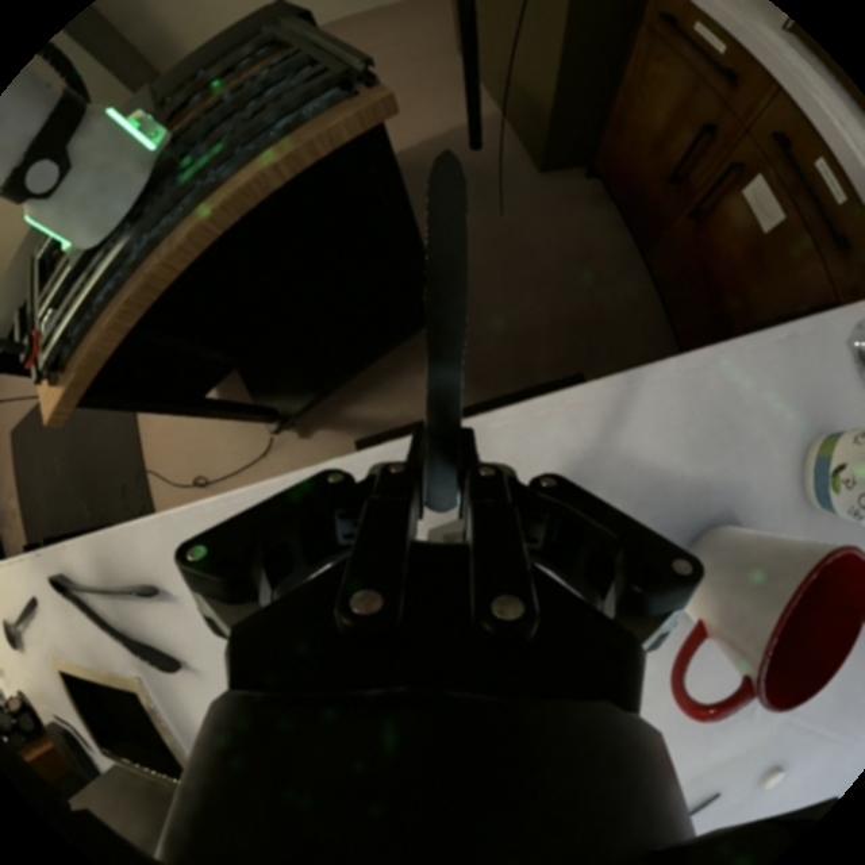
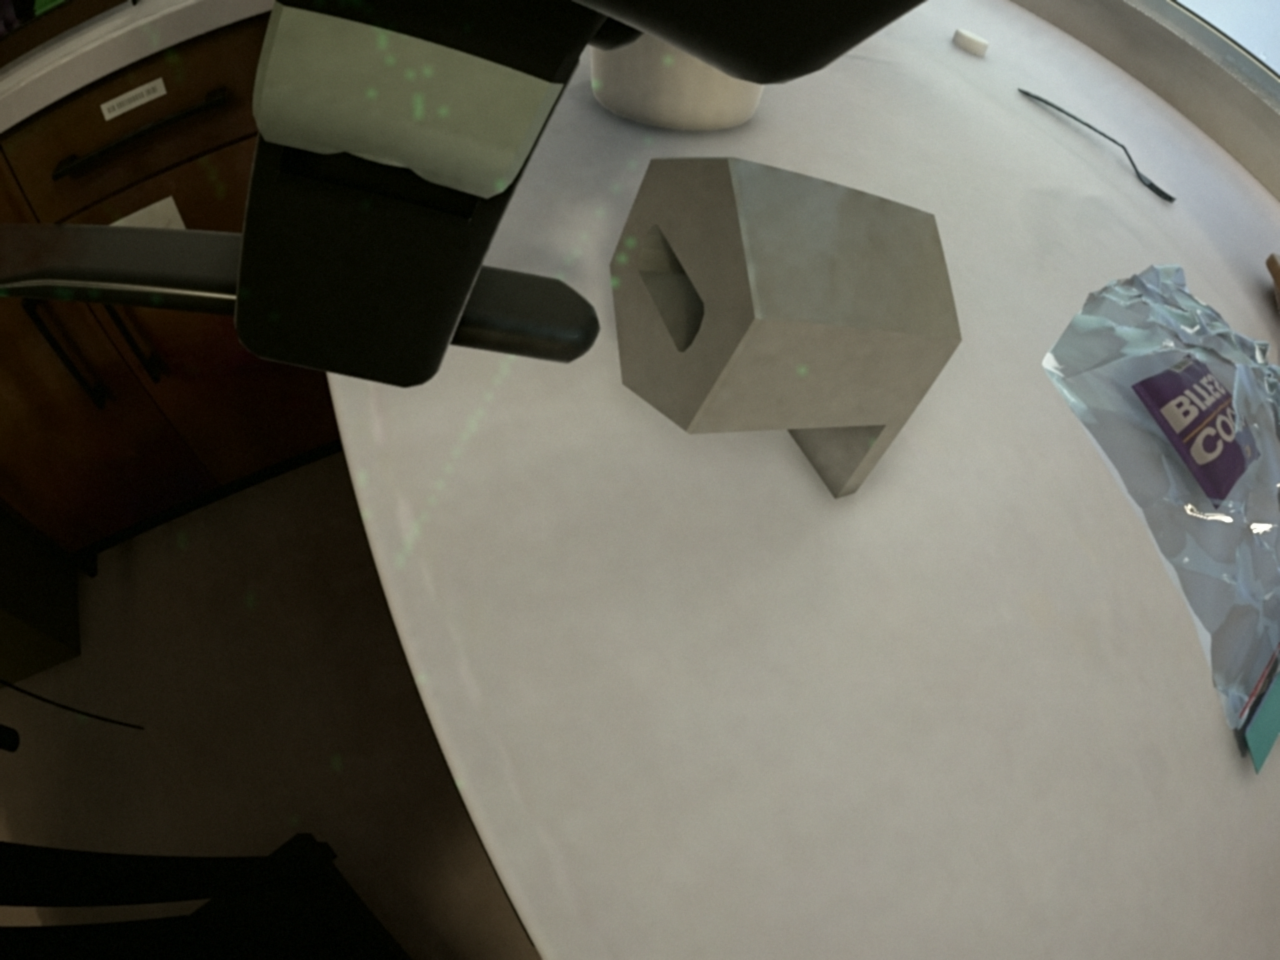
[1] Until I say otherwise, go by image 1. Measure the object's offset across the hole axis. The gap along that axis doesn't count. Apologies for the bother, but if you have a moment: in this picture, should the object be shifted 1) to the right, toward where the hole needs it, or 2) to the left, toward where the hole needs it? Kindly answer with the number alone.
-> 1
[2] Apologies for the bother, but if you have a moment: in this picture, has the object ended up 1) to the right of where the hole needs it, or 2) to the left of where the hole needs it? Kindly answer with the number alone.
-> 2
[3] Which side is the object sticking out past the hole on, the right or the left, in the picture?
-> left
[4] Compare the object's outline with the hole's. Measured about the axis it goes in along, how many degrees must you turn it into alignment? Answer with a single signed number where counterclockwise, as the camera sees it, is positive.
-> -11.0 degrees
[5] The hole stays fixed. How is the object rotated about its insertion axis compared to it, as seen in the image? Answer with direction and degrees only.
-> counterclockwise 11.0 degrees
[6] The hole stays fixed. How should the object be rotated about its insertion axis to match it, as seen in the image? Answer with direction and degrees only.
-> clockwise 11.0 degrees
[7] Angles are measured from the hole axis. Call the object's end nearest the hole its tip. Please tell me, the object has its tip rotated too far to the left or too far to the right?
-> Too far to the left.
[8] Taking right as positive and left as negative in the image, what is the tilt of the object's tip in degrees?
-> -10.0°
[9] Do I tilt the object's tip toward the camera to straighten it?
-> Yes.
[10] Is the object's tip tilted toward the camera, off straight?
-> No.
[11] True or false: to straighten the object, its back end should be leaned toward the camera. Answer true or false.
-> false
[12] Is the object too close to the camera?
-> No.
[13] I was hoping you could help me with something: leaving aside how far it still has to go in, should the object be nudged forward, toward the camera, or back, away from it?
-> forward
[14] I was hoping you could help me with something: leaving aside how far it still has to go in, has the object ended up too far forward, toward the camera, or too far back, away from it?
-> back
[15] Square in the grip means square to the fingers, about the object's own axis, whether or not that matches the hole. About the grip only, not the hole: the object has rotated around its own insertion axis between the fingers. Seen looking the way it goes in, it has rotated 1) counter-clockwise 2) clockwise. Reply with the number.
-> 1
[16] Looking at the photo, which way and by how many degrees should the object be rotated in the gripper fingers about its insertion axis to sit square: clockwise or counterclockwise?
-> clockwise, 8.7°
